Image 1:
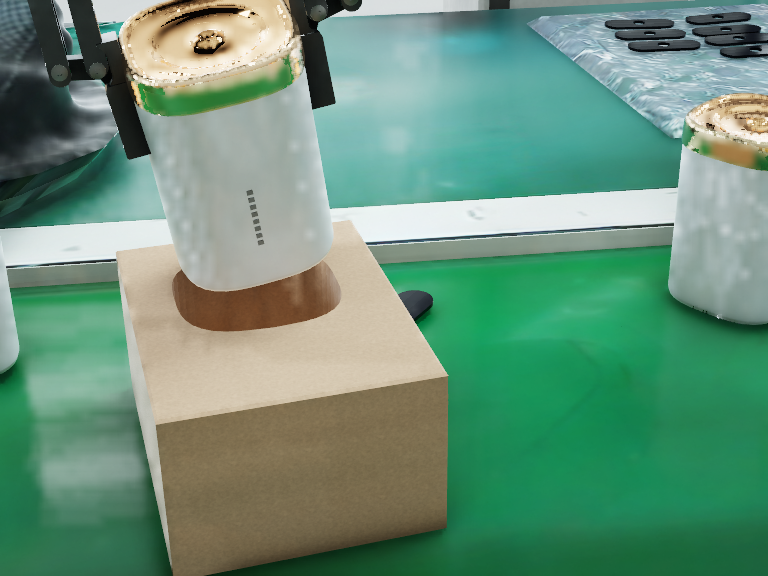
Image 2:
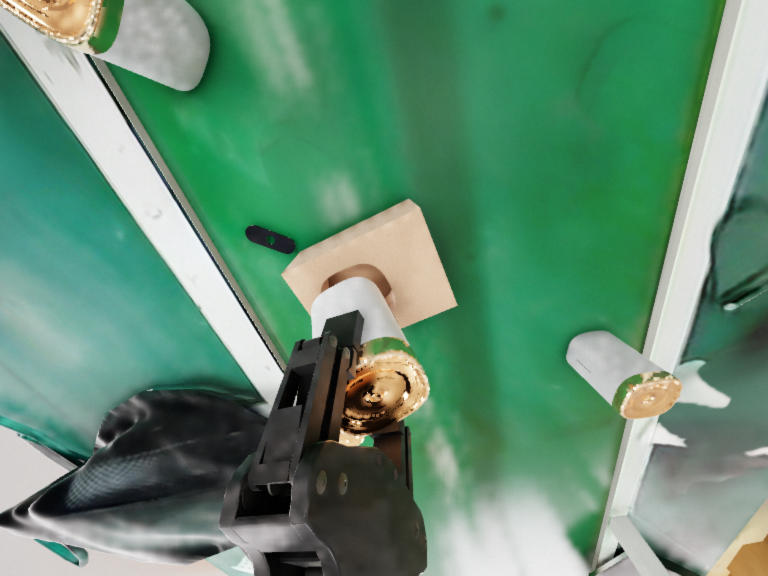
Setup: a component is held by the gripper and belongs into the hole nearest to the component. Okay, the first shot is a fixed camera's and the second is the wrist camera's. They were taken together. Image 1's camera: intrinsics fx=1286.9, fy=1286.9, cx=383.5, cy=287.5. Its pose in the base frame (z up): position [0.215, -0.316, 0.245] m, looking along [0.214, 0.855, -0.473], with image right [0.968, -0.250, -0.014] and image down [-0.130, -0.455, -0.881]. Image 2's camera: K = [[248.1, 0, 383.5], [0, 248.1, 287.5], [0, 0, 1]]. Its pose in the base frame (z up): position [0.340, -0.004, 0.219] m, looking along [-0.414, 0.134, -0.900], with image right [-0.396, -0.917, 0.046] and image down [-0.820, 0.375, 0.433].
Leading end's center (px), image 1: (253, 238)
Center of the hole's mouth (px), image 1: (256, 288)
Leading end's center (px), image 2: (351, 310)
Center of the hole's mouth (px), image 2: (358, 298)
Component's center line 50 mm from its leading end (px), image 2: (366, 361)
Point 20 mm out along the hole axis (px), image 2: (357, 312)
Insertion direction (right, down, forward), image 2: [-0.05, -0.43, 0.90]
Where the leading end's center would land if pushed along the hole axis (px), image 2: (352, 300)
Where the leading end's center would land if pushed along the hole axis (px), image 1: (256, 281)

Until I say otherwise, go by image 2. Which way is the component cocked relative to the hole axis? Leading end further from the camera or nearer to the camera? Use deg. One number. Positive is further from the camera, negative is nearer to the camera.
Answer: -1

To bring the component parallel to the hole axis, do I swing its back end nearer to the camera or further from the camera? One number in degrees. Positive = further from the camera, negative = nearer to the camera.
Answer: -1

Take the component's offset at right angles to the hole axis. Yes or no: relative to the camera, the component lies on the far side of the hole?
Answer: Yes

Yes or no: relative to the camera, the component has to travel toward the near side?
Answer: Yes

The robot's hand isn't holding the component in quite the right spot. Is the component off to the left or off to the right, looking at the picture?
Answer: It's off to the left.

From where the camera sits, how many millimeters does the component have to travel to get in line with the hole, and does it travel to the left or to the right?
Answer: 4.5 mm, to the right

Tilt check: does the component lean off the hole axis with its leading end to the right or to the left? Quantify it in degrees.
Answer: Left, 14 degrees

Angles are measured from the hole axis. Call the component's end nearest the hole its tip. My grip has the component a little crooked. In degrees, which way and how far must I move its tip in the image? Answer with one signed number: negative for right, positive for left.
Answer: -14°

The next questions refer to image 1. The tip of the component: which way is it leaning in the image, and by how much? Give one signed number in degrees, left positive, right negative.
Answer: -7°
